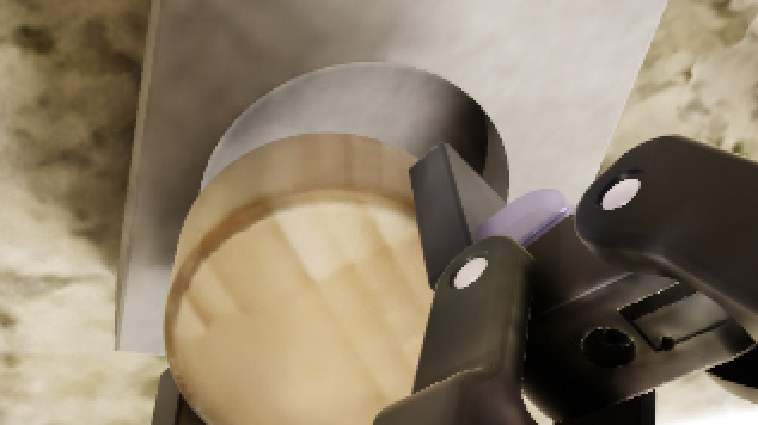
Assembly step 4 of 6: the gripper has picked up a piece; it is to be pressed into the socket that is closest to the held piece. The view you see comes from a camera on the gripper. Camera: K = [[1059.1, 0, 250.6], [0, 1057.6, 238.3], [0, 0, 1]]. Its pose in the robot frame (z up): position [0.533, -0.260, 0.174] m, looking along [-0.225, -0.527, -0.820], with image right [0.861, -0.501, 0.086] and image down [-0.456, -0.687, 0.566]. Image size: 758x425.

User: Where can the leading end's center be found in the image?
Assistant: (324, 268)
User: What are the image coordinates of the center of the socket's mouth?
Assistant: (354, 205)
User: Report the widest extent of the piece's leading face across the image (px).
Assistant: 297 px
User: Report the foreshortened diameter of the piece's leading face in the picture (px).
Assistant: 257 px
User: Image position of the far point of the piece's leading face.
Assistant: (356, 385)
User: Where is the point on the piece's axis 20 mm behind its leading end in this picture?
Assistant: (327, 333)
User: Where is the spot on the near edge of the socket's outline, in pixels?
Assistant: (319, 69)
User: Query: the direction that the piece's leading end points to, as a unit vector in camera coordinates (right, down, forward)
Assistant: [0.04, -0.47, 0.88]
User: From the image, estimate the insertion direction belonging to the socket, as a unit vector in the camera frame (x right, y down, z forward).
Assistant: [-0.09, -0.57, 0.82]
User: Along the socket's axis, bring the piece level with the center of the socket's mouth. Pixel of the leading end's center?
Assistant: (316, 234)
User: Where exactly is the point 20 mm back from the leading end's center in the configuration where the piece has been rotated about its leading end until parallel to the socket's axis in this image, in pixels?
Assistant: (343, 345)
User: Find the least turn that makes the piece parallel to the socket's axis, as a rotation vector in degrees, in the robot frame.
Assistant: [9, 3, 0]
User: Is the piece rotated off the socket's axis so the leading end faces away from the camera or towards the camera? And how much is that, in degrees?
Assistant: Away, 8.3°
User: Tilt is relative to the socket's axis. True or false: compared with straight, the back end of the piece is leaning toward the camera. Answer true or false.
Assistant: true
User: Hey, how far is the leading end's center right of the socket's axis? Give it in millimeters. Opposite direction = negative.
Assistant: -8
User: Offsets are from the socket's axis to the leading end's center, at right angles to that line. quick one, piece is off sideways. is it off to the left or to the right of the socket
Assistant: to the left
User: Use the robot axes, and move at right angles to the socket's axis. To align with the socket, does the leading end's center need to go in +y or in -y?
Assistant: +y
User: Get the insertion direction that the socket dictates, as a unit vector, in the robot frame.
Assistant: [0.00, 0.00, -1.00]
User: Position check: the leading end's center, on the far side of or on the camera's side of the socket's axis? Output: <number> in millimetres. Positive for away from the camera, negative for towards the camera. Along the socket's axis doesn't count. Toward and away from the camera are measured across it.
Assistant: +4
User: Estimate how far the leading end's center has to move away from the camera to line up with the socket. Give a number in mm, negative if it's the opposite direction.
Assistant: -4
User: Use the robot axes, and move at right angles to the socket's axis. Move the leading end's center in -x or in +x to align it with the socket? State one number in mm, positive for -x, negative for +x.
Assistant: -8
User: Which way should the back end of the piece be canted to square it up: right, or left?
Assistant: It should be canted right.
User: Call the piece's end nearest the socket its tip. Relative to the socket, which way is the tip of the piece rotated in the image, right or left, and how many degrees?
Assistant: Right, 5.1 degrees
